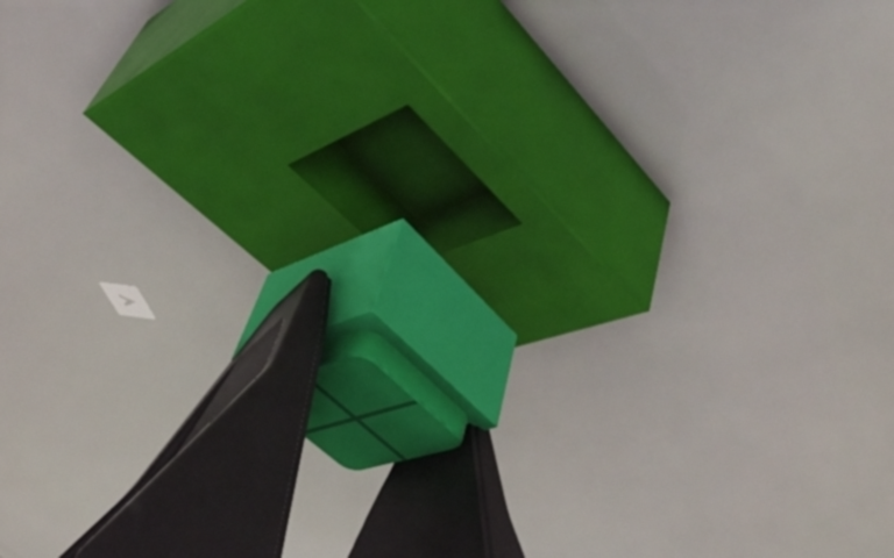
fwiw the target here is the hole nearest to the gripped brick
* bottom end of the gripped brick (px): (391, 304)
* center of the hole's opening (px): (403, 194)
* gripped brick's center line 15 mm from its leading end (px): (369, 373)
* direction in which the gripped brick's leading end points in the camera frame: [0.21, -0.74, 0.64]
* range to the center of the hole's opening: 21.4 cm
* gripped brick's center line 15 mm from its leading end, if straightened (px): (365, 374)
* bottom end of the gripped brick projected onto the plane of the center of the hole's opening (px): (443, 169)
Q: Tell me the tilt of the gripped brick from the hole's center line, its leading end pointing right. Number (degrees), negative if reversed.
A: -2
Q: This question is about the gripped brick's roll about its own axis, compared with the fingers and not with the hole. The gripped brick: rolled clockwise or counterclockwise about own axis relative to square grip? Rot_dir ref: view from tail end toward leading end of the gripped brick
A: clockwise
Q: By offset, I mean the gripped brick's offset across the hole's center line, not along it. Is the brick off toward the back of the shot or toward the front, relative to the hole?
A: Toward the front
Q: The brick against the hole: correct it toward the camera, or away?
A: away
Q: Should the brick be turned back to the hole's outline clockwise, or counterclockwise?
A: counterclockwise
